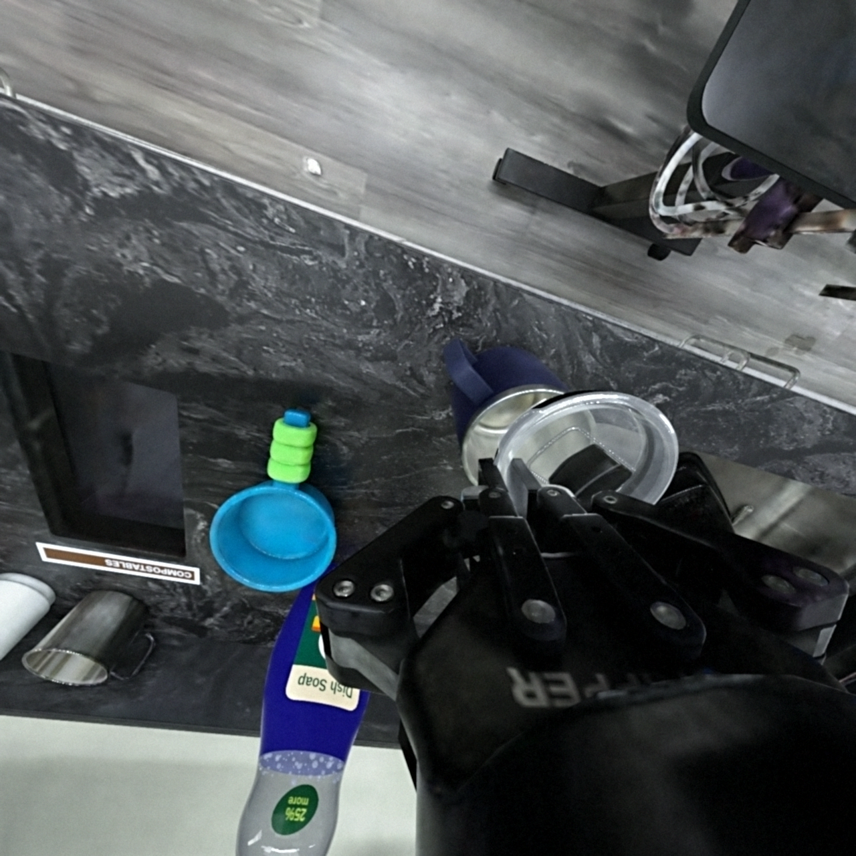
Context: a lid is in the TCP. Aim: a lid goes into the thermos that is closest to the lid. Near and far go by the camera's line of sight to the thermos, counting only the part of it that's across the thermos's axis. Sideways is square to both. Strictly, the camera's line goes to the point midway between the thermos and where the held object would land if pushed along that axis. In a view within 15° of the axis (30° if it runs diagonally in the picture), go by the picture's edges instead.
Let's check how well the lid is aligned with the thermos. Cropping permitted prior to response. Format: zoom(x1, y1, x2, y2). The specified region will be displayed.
zoom(440, 260, 710, 530)
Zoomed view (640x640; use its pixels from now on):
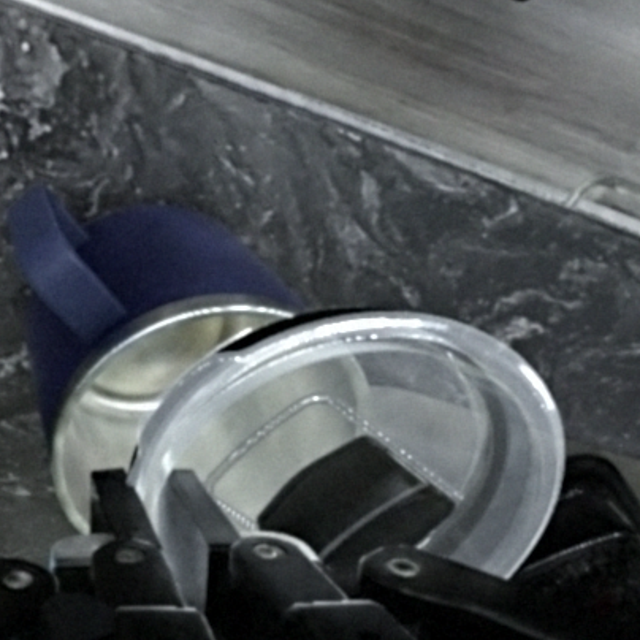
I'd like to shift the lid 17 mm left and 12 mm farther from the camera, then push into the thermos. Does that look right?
Yes. It's already straight, so go ahead.
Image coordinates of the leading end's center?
(299, 464)
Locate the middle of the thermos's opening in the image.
(211, 453)
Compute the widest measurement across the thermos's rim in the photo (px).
309
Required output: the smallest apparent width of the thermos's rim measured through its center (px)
238
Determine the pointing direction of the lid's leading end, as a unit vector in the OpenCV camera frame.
[-0.01, -0.47, 0.88]
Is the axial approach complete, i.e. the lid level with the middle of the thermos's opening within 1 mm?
No
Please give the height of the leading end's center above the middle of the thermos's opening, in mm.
33
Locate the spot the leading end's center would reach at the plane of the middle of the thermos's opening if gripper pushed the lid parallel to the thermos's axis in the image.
(251, 393)
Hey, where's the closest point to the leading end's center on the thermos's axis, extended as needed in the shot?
(250, 529)
